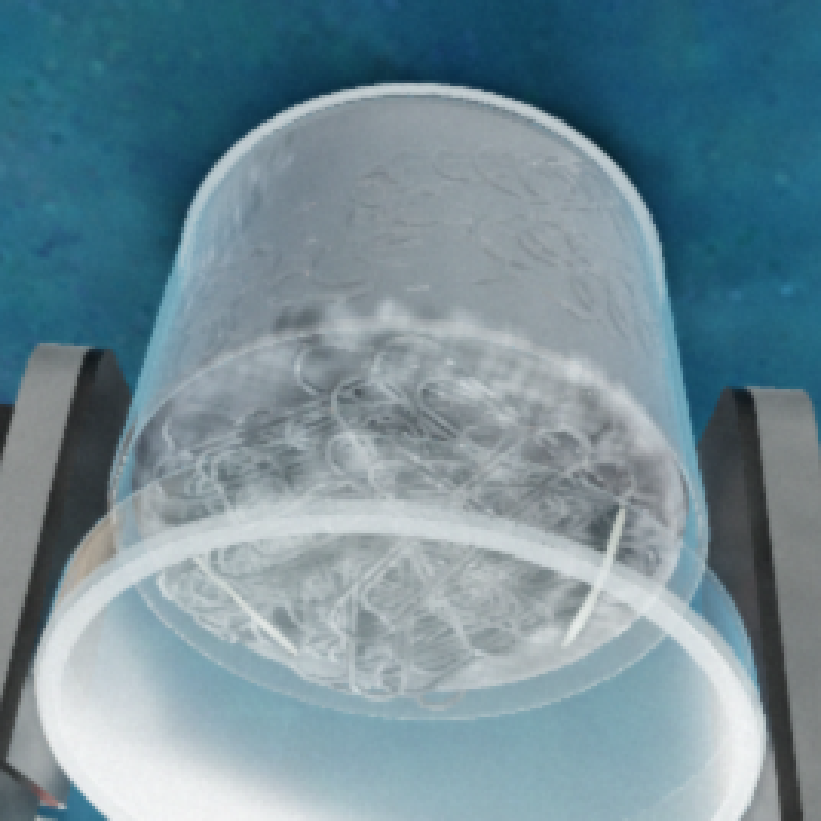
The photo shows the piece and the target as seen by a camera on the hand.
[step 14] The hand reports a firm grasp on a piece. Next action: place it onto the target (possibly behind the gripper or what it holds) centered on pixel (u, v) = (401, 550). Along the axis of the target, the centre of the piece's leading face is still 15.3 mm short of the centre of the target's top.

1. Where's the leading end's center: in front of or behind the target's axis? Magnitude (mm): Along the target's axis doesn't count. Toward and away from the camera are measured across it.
In front, 2.6 mm

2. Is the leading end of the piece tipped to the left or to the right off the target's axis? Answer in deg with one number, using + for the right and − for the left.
1

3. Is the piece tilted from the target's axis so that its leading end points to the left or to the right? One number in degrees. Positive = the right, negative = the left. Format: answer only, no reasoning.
1
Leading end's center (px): [394, 674]
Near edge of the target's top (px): [414, 324]
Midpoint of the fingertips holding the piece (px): [410, 424]
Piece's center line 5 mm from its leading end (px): [390, 728]
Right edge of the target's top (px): [707, 575]
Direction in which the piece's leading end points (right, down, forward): [0.11, -0.58, 0.81]
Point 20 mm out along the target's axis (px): [389, 742]
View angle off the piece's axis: 57°
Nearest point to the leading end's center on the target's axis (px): [392, 692]
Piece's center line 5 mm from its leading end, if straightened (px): [391, 728]
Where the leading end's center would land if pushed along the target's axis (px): [402, 532]
